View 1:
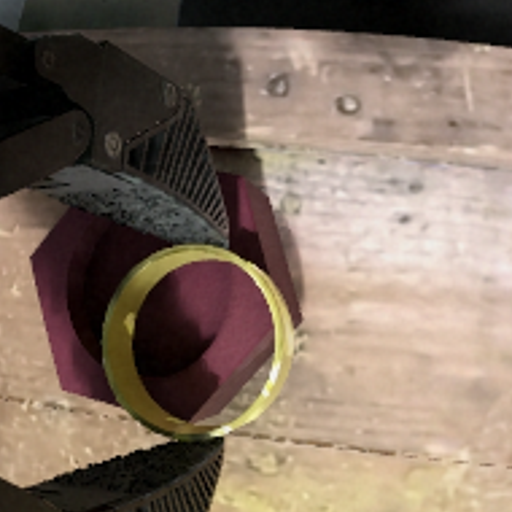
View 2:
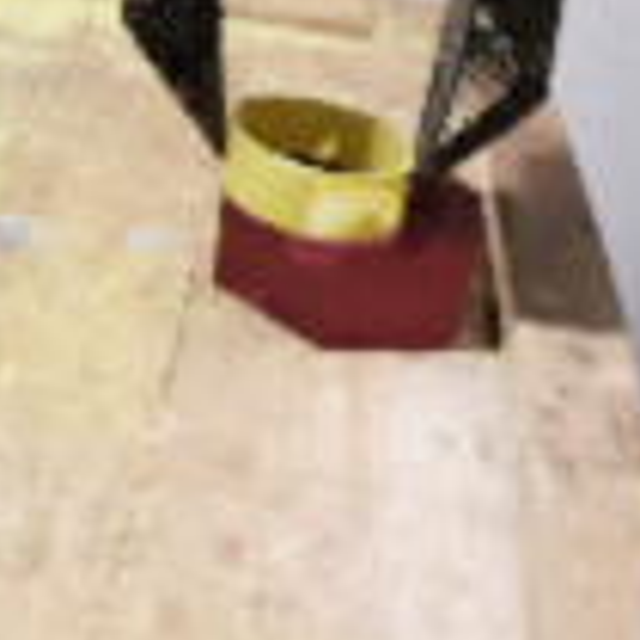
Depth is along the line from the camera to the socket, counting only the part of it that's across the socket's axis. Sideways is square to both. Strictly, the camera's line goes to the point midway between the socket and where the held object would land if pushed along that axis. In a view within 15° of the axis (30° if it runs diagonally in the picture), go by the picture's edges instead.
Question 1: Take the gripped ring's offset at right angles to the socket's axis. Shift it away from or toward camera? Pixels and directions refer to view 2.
Away
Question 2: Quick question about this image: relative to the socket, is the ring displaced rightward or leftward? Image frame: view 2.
It's displaced leftward.
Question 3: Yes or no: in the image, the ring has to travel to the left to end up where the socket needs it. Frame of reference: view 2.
No
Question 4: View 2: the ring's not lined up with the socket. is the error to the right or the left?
to the left
